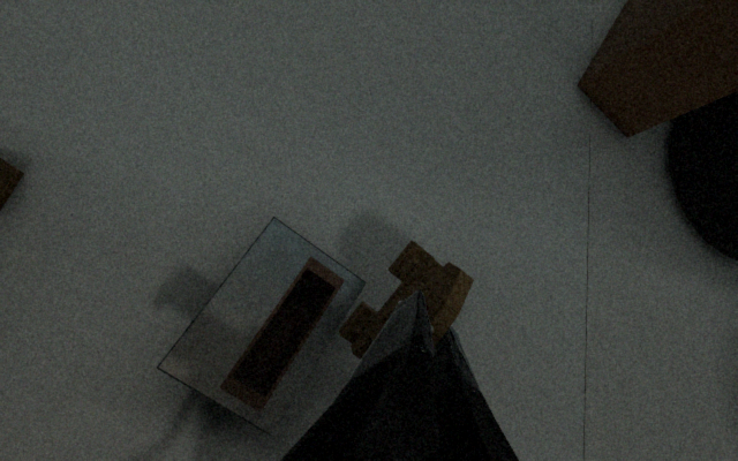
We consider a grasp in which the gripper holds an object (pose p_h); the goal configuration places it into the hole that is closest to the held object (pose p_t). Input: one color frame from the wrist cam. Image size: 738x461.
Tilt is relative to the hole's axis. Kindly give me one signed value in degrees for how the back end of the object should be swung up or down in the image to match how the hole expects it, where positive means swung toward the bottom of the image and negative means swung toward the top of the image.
-22°
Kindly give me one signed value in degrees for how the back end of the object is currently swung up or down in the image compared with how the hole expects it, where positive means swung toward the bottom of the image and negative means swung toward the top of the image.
+22°
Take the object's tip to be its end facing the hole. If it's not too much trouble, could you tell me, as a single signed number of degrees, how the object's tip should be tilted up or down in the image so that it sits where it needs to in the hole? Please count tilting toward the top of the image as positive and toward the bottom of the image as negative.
-22°
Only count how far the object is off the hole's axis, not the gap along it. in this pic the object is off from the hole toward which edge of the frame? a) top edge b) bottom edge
a
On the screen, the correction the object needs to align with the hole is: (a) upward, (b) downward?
(b) downward
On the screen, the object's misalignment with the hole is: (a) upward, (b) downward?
(a) upward
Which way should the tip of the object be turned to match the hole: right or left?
Left
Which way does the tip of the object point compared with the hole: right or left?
Right
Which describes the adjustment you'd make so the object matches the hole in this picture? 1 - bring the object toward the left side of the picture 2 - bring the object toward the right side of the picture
1
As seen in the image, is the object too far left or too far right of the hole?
Too far right
